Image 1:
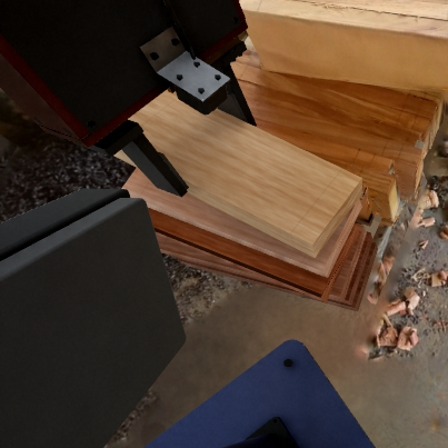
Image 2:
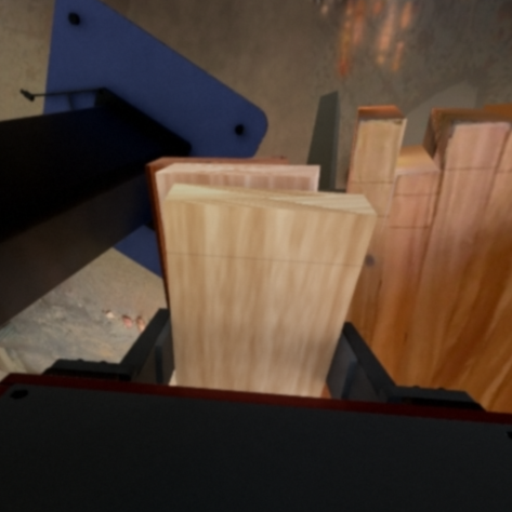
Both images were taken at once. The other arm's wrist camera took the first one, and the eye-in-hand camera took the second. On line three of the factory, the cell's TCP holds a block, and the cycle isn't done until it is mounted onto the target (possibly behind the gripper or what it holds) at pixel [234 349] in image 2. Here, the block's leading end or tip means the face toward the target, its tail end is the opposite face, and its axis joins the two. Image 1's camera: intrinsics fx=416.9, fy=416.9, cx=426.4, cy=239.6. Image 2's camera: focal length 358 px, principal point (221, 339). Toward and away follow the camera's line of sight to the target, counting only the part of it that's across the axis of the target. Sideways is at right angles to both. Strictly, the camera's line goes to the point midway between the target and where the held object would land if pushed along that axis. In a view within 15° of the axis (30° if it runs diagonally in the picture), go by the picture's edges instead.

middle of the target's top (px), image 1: (239, 194)
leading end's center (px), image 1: (239, 174)
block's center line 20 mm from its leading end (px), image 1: (233, 159)
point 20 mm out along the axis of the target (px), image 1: (229, 183)
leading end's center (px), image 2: (247, 368)
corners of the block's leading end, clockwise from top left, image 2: (174, 183), (363, 194), (286, 467), (188, 458)
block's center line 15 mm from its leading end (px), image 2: (247, 387)
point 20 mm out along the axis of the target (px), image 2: (224, 370)
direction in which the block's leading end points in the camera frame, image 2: [0.08, -0.64, 0.77]
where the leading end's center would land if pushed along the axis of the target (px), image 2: (254, 352)
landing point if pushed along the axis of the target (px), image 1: (246, 182)
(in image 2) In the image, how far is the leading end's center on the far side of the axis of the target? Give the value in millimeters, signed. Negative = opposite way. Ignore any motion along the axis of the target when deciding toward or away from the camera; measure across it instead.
-4
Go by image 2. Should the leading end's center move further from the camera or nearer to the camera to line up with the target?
further
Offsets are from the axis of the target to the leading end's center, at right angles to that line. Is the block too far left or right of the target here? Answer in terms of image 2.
right
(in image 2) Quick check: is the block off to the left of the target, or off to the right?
It's off to the right.
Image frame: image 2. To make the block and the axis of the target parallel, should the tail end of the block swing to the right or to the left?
left
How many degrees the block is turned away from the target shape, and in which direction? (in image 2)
5° clockwise
